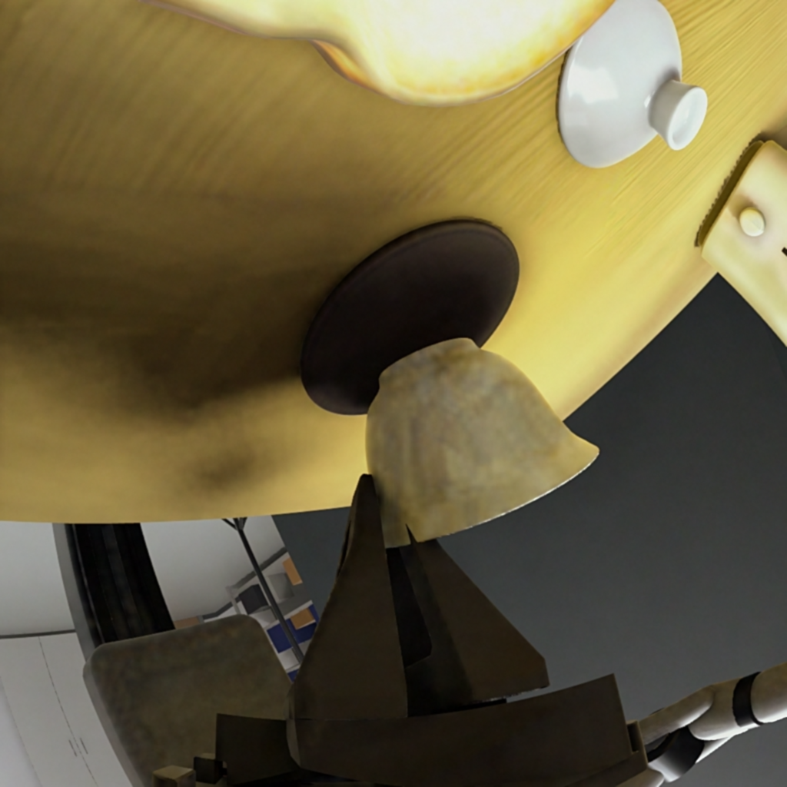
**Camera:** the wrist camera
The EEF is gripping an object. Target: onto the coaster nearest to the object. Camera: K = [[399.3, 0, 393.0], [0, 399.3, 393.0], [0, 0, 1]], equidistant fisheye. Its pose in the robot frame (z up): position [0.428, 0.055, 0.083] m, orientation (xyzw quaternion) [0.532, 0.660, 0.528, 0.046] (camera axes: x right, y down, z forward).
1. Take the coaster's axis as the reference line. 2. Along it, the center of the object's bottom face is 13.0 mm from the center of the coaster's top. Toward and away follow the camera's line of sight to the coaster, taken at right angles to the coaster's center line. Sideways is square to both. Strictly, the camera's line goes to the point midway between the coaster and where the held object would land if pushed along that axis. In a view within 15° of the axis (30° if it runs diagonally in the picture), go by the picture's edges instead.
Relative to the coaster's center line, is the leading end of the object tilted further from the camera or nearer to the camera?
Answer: Nearer

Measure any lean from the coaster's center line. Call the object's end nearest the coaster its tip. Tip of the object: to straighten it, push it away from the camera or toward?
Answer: Away

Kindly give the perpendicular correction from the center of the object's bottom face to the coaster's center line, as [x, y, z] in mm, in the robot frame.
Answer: [-0.4, 8.0, 0.0]

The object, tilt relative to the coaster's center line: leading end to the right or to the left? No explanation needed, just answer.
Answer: Right

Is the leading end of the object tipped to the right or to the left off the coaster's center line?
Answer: Right

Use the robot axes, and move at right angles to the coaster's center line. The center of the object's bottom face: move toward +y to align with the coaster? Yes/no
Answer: Yes

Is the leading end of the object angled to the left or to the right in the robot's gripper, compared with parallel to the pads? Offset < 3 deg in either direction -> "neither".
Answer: Left

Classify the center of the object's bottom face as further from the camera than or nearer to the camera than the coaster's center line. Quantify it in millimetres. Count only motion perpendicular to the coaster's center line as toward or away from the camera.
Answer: Nearer, 6.3 mm

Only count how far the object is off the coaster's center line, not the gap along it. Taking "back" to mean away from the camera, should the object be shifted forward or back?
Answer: back

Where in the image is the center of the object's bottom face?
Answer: [425, 360]

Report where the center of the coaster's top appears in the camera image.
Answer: [422, 334]

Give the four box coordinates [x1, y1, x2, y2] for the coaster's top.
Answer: [303, 223, 520, 416]

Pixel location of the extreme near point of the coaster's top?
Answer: [369, 264]

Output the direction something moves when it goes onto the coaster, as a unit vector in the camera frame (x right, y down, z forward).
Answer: [-0.50, -0.75, 0.44]

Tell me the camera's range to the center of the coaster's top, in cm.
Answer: 15.6 cm

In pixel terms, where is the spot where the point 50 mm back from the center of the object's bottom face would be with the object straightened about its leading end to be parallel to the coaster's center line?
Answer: [509, 473]

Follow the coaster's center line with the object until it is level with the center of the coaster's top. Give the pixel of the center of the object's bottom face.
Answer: [407, 335]

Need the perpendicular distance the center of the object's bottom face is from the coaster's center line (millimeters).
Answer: 8.0 mm
